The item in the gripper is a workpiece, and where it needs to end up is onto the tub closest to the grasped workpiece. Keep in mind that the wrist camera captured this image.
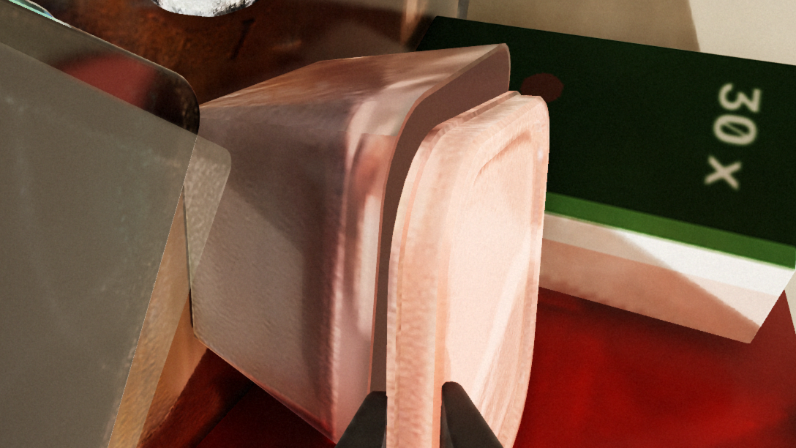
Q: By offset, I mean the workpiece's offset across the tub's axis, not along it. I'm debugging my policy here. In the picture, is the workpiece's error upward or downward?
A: Downward

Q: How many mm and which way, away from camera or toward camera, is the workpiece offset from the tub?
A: 14.2 mm toward the camera.

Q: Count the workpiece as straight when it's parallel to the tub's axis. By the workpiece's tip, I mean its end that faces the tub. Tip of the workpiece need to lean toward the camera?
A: Yes

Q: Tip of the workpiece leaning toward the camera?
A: No

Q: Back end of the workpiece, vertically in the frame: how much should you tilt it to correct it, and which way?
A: 6.3°, down

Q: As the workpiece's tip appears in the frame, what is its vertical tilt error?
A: Tip tilted down

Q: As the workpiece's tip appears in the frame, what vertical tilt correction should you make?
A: Tip tilted up
